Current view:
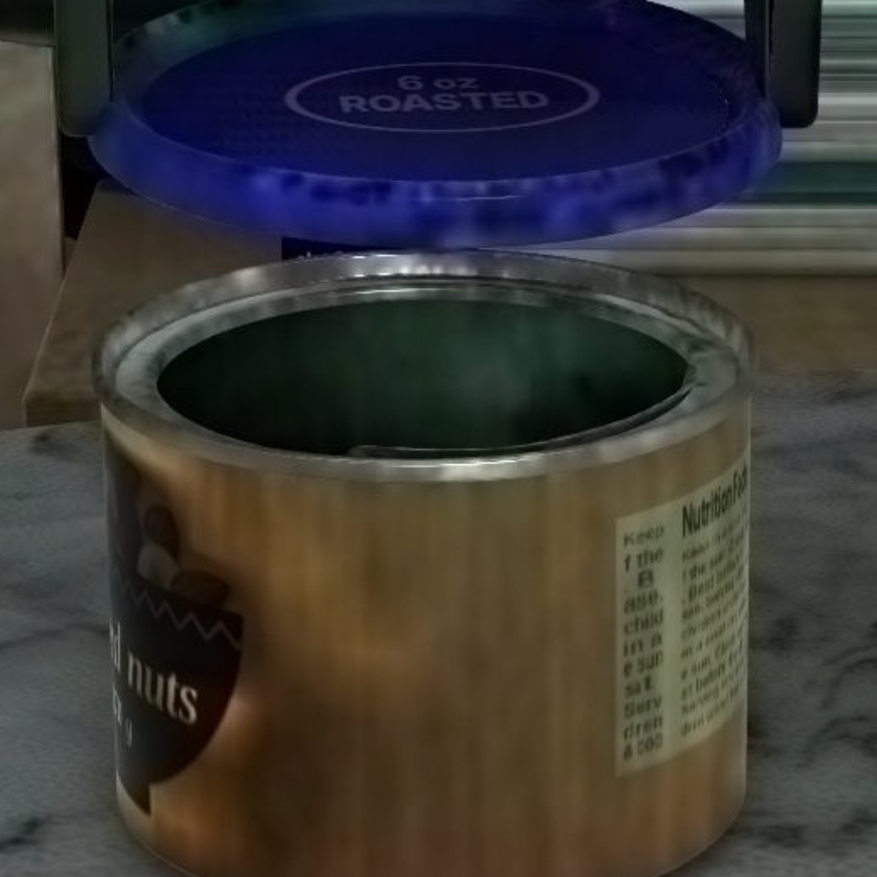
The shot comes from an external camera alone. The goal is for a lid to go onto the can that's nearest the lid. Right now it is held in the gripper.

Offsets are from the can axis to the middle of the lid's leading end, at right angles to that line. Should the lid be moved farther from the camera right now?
Yes

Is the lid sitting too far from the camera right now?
No

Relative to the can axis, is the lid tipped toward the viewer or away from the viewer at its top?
toward

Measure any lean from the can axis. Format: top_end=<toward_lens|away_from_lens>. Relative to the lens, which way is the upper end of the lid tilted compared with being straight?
top_end=toward_lens

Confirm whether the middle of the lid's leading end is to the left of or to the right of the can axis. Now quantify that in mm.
1.7 mm right

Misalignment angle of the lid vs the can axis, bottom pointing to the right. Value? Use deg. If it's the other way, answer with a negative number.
-1

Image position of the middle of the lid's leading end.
[436, 132]

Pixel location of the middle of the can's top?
[425, 347]

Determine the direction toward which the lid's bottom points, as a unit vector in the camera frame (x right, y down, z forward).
[-0.02, 0.90, 0.43]

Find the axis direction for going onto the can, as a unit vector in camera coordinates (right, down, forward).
[0.00, 0.92, 0.39]

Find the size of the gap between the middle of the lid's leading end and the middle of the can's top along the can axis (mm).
29.6
